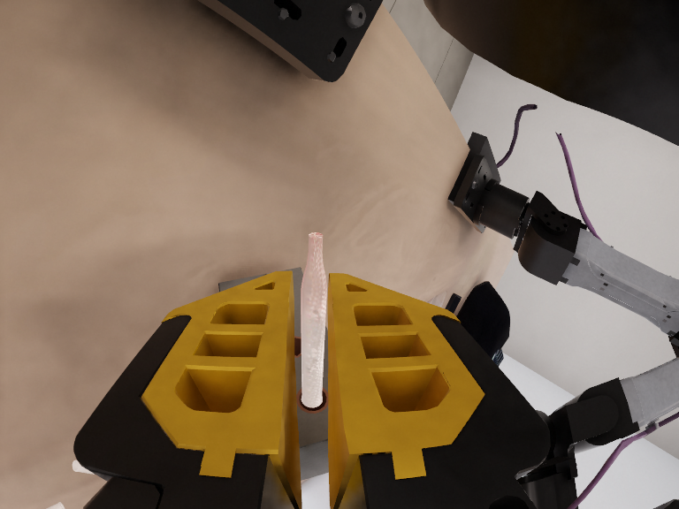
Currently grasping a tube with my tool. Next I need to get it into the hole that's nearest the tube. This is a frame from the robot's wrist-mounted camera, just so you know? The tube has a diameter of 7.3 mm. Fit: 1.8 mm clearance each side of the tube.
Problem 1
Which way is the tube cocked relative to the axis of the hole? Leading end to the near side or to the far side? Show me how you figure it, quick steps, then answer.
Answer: Leading end at (312, 399)
50 mm back along its center line: (314, 278)
If it were straight, that would be at (309, 300)
The difference has a component of 24.8 px to the far side
At about 2.88 px/mm, that's 24.8 / 2.88 = 8.6 mm
Its tail end leans asin(8.6 / 50) = 10° that way, so its leading end points to the near side
Final answer: Near side

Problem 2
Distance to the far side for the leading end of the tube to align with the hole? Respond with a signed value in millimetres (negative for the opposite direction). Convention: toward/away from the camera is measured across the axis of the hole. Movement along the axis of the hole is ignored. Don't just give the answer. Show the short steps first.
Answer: Leading end at (312, 399), hole at (312, 398)
Gap along the axis ≈ 14.6 mm
Pushed straight in, it lands at (312, 416)
Its miss has a component of 17.5 px to the near side
Scale that way ≈ 2.26 px/mm
Offset = 17.5 / 2.26 = 7.7 mm
Final answer: +7.7

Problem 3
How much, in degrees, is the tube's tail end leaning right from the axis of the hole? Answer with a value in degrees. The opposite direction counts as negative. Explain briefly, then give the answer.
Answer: Leading end at (312, 399)
50 mm back along its center line: (314, 278)
If it were straight, that would be at (309, 300)
The difference has a component of 5.3 px right
At about 4.12 px/mm, that's 5.3 / 4.12 = 1.3 mm
Its tail end leans asin(1.3 / 50) = 1° that way, so its leading end points left
Final answer: +1

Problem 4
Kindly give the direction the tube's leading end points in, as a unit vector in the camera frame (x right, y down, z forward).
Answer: [-0.06, 0.88, 0.48]

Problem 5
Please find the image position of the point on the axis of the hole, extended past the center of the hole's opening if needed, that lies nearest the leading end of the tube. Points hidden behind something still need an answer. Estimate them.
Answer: (312, 380)
